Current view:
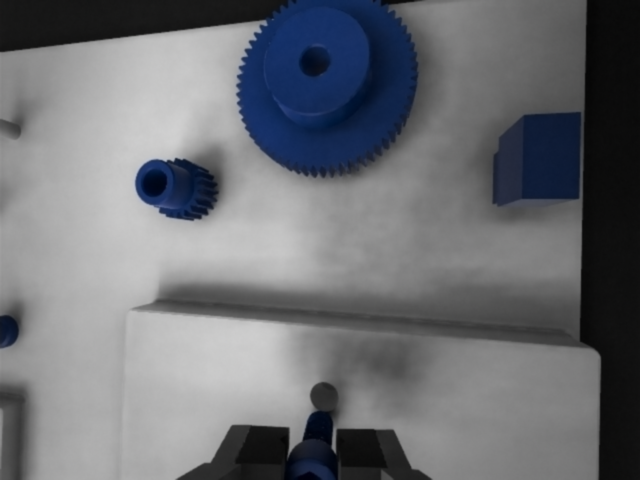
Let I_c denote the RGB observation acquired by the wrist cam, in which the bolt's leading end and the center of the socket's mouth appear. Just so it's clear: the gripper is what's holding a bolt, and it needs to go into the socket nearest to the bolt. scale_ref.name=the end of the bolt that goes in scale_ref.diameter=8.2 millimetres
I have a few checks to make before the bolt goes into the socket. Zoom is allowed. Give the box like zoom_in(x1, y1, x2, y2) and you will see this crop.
zoom_in(220, 320, 380, 480)
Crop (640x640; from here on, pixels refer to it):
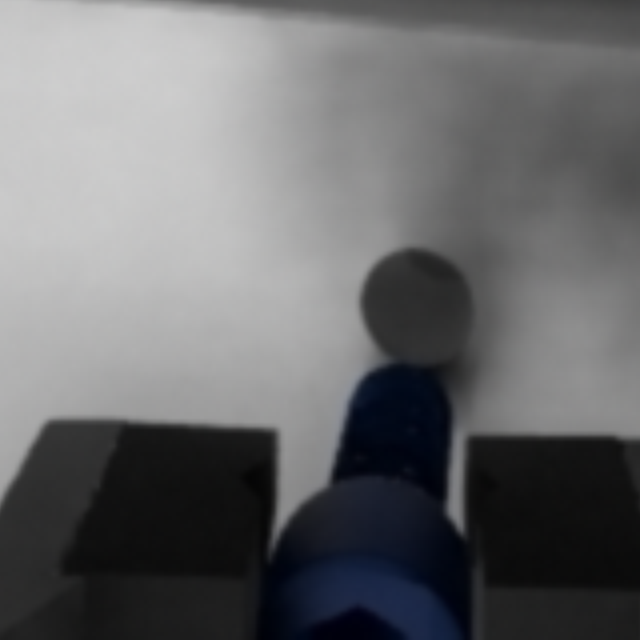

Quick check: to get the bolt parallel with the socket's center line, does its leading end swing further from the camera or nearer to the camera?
Nearer

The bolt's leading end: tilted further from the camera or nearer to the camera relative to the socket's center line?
Further

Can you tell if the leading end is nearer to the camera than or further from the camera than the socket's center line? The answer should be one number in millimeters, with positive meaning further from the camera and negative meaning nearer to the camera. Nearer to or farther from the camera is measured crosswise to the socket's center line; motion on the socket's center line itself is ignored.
7.6

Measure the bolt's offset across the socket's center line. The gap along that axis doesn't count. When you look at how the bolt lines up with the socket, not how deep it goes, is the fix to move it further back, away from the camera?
No

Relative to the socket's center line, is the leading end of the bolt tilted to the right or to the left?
Left

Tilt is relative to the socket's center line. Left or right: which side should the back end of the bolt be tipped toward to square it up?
Left

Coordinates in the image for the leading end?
[400, 414]

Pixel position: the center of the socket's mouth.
[417, 307]

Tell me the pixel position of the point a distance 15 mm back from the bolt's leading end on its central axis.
[381, 533]

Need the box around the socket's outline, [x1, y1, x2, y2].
[361, 250, 474, 365]

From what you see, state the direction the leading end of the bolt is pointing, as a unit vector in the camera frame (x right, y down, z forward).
[0.08, 0.09, 0.99]

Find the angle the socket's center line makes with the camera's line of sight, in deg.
29

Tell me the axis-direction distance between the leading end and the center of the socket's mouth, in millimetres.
1.4

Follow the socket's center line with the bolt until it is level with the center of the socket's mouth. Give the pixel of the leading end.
[404, 404]

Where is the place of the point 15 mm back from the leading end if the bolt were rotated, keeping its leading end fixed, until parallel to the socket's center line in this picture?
[356, 548]
